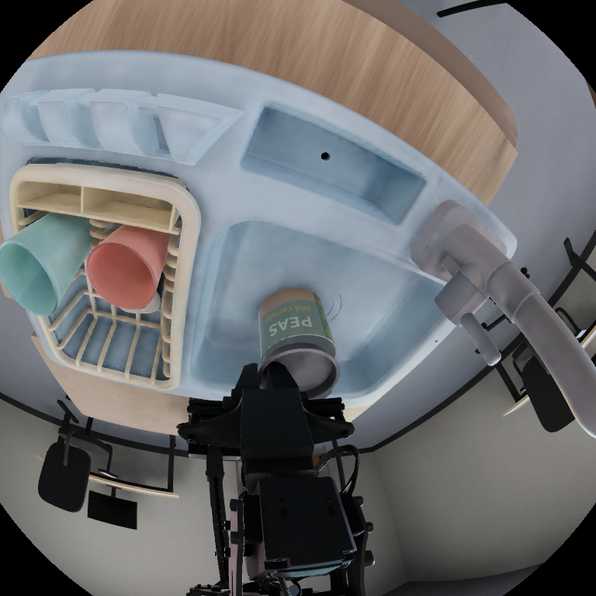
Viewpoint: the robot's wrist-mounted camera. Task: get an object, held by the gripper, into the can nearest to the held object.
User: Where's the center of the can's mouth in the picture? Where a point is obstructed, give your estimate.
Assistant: [299, 358]

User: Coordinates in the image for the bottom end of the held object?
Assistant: [297, 369]

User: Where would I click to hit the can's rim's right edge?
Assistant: [335, 351]

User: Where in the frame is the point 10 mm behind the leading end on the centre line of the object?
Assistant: [299, 378]

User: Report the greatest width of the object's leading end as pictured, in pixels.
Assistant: 72

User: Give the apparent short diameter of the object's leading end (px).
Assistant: 48

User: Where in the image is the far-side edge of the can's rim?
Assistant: [302, 377]

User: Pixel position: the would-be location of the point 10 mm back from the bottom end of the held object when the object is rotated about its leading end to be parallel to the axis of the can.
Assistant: [299, 380]

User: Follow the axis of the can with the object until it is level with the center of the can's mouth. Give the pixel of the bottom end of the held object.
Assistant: [296, 363]

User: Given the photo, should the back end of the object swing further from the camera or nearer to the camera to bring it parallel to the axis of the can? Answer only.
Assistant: Further

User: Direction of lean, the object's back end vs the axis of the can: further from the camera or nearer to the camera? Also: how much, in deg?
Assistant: 11 degrees nearer

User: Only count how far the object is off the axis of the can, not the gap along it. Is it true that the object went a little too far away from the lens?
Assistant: Yes
